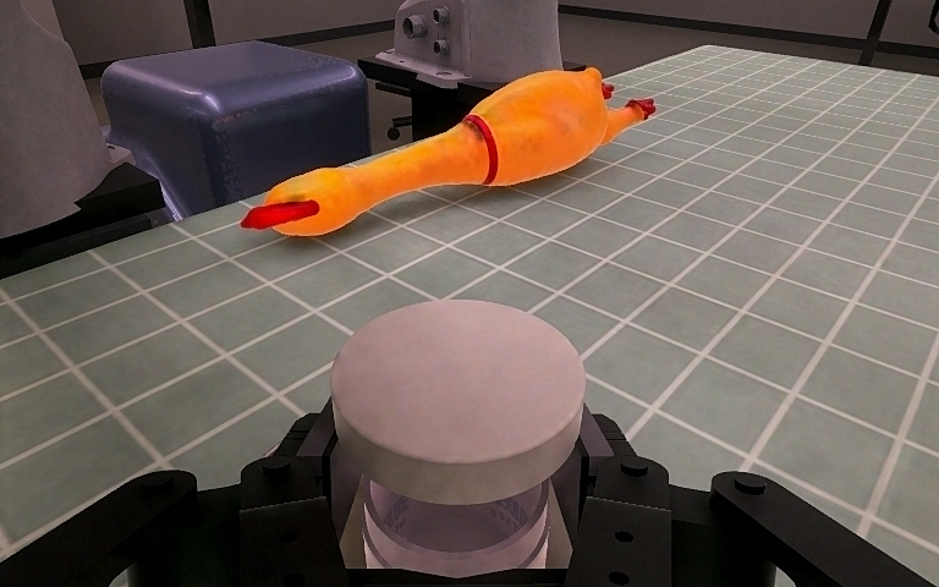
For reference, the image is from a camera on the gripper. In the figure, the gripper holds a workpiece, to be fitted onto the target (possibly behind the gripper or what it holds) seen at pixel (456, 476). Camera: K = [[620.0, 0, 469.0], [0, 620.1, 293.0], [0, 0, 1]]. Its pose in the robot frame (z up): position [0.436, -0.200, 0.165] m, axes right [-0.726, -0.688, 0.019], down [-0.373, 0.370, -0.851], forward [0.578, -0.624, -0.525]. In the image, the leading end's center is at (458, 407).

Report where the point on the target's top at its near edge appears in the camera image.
(455, 559)

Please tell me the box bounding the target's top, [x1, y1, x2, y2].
[363, 412, 549, 557]

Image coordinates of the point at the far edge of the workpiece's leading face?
(459, 336)

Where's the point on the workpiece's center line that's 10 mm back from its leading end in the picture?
(458, 370)

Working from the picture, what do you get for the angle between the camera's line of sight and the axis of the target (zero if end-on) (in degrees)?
42

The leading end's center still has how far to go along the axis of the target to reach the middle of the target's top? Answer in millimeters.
25.3 mm

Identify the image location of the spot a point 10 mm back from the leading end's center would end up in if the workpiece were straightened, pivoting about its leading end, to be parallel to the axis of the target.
(458, 371)

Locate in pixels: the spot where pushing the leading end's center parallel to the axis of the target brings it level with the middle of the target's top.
(457, 486)

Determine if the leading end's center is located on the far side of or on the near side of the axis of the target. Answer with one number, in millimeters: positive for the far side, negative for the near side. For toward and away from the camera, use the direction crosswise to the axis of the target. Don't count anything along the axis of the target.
-3.2

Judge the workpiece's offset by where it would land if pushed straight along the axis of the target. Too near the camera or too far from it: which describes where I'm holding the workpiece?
Too near the camera.

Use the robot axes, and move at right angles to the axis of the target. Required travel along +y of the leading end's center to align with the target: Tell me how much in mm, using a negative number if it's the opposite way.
-2.1

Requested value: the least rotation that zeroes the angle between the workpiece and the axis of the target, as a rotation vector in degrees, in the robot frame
[0, 0, 0]

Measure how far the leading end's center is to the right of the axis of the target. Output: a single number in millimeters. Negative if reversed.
0.3

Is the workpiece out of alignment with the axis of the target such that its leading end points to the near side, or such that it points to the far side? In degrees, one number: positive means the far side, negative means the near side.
0

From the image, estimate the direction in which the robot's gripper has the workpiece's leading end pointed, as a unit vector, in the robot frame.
[0.00, 0.00, -1.00]

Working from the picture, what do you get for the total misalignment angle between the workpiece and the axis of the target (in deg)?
0
